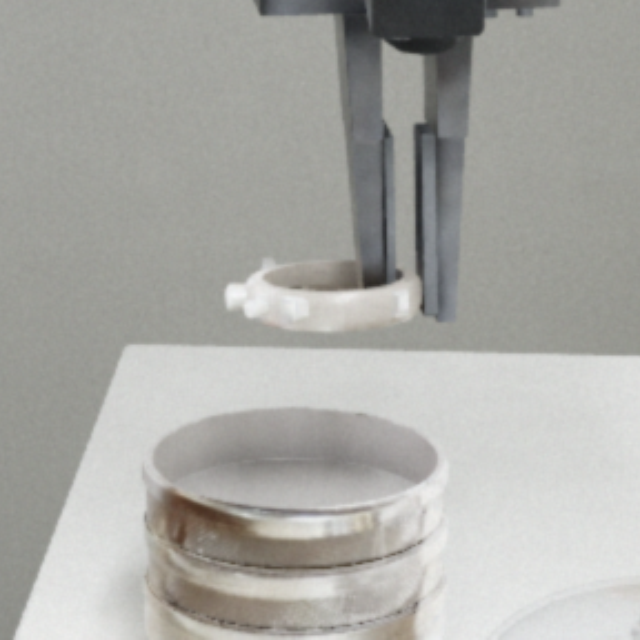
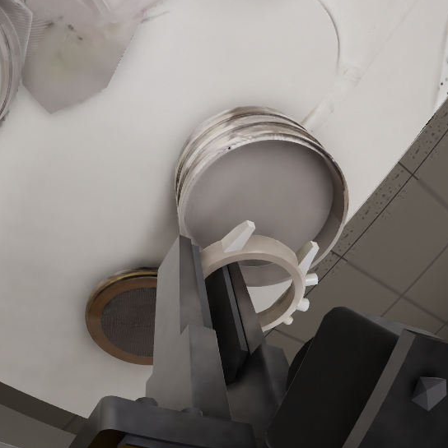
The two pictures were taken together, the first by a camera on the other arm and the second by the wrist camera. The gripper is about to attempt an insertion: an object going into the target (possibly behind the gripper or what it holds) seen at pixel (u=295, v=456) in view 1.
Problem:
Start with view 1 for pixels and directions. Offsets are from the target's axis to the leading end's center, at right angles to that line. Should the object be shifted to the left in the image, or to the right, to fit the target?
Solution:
It should be shifted to the left.
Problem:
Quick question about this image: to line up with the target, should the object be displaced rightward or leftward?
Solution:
It should be displaced leftward.
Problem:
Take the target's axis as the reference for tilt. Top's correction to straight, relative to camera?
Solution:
4.5° toward the camera.
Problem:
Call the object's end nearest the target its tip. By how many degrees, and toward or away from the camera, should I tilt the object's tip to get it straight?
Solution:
4.5 degrees, away from the camera.
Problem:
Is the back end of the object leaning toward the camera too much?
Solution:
No
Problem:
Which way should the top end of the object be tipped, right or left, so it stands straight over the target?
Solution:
It should be tipped right.
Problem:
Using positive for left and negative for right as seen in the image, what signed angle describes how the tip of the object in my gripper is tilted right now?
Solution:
-1.8°
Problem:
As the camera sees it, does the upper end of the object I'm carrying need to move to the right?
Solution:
Yes
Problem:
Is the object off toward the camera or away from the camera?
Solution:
away from the camera
